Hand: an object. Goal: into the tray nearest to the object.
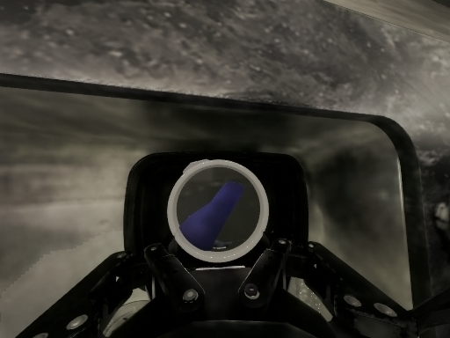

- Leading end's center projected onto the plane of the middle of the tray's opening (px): (211, 204)
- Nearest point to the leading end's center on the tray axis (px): (239, 222)
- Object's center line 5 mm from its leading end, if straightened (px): (217, 211)
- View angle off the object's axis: 13°
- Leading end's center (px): (216, 210)
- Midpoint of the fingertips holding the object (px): (218, 231)
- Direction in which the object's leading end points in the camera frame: [-0.04, 0.05, 1.00]
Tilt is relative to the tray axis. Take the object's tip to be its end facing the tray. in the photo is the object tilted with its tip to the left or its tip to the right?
right
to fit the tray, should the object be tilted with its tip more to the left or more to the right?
left
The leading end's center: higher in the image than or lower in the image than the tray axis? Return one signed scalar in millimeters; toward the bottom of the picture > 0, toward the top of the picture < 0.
-13
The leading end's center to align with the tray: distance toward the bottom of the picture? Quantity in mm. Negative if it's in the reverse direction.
13
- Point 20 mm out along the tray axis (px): (235, 219)
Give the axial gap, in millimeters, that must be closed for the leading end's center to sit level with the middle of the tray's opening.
Hard to tell at this size: probably 22 to 41 mm. A closer look would help.
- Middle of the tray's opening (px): (230, 214)
